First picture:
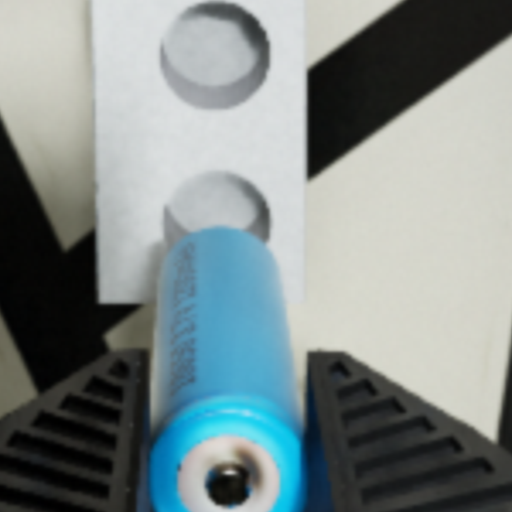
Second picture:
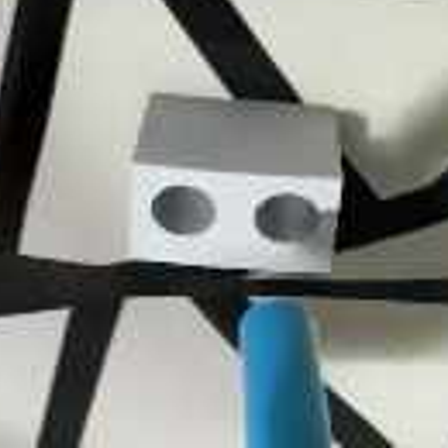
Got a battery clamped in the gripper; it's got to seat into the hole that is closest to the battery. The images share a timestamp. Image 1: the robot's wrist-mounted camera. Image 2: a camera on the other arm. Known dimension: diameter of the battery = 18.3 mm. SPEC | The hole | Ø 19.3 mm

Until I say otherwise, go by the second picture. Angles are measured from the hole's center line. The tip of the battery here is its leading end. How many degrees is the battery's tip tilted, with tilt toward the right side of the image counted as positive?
-3°
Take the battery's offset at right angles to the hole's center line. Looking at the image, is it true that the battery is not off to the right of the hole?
Yes
